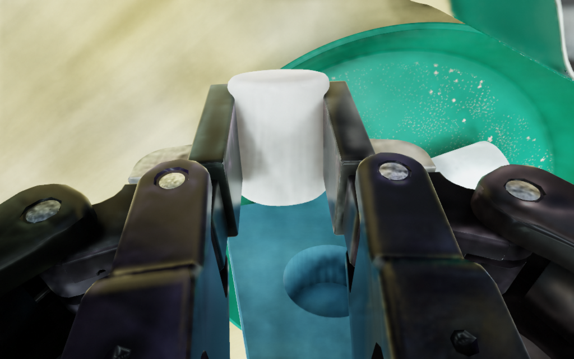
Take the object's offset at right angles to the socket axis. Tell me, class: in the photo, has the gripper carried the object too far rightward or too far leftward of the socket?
It has carried it too far leftward.
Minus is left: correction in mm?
15 mm
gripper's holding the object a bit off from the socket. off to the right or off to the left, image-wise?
to the left
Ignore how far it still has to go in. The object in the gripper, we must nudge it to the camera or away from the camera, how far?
To the camera, 6 mm.
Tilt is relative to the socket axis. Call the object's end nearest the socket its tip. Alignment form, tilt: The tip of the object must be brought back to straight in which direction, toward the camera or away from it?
The tip must be brought back 5° away from the camera.
